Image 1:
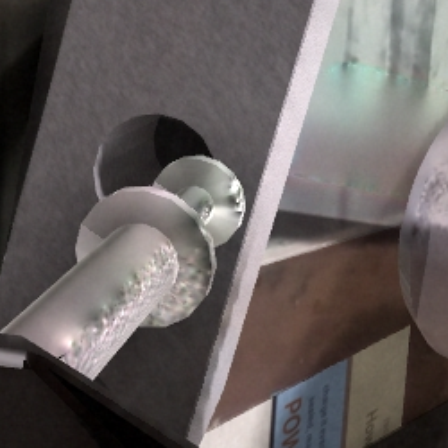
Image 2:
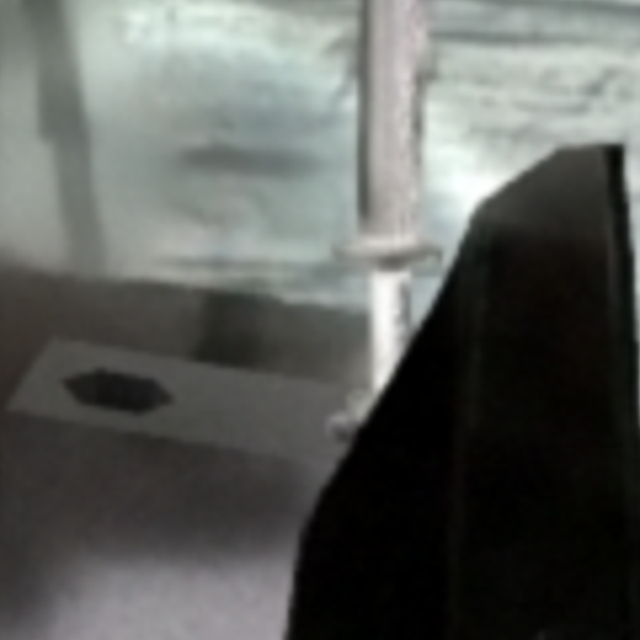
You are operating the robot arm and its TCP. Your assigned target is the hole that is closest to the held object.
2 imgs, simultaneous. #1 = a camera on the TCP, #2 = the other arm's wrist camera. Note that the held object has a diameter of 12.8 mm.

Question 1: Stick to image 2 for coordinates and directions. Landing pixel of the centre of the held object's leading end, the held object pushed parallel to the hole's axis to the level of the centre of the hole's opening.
[384, 453]
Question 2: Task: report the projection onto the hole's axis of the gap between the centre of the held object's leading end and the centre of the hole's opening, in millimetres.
5 mm
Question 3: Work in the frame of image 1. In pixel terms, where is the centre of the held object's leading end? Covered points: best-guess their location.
[199, 200]
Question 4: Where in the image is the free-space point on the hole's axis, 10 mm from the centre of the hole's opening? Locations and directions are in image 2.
[396, 352]
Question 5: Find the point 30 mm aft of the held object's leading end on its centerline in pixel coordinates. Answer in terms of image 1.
[96, 306]
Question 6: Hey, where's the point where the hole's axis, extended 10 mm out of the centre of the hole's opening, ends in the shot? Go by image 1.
[133, 190]
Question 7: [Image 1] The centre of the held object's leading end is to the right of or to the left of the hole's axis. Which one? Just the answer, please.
Right
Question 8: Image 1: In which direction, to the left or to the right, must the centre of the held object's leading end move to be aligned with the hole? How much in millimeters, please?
Left, 6 mm
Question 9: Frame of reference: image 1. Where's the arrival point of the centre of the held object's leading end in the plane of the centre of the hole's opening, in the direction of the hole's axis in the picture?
[206, 192]
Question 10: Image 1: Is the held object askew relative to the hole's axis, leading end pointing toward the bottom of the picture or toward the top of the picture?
Up
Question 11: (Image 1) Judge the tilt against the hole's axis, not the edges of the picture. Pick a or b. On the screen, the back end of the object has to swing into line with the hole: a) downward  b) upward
b
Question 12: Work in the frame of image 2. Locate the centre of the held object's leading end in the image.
[391, 411]
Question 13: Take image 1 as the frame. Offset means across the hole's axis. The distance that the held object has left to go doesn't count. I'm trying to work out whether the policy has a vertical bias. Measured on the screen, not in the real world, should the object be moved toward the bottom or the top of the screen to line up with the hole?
Top
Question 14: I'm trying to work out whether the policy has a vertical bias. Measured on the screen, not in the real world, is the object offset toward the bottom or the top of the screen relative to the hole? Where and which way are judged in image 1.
Bottom
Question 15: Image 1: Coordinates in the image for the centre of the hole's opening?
[154, 176]
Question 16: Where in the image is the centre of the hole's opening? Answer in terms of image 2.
[384, 433]
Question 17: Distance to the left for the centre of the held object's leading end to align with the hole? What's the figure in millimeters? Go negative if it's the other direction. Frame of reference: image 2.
0
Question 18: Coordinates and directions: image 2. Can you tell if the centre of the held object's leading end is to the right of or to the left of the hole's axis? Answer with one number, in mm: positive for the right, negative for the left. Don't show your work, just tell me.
0
